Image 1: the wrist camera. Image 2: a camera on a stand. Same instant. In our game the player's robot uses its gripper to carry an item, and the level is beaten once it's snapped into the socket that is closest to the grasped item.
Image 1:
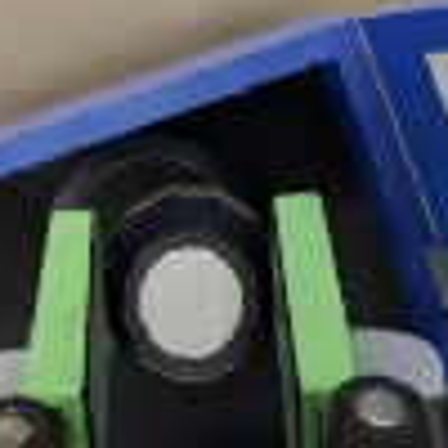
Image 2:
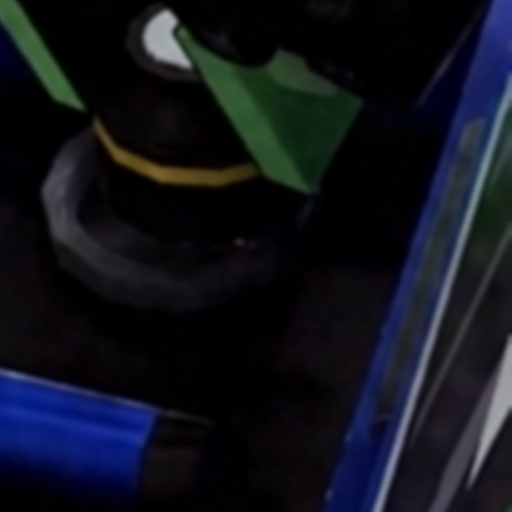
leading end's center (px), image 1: (190,269)
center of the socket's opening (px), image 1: (153,246)
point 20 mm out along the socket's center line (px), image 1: (147,282)
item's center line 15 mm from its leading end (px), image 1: (190,288)
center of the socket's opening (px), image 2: (179,184)
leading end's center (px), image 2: (205,183)
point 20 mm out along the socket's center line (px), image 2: (165,77)
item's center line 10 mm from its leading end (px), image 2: (203,125)
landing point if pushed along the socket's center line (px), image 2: (209,211)
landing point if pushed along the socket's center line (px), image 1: (190,259)
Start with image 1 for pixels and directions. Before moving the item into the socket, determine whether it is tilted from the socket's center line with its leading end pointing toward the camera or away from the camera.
away
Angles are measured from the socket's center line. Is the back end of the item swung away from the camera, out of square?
No
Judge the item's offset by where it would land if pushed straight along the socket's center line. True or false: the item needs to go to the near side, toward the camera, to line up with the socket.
True
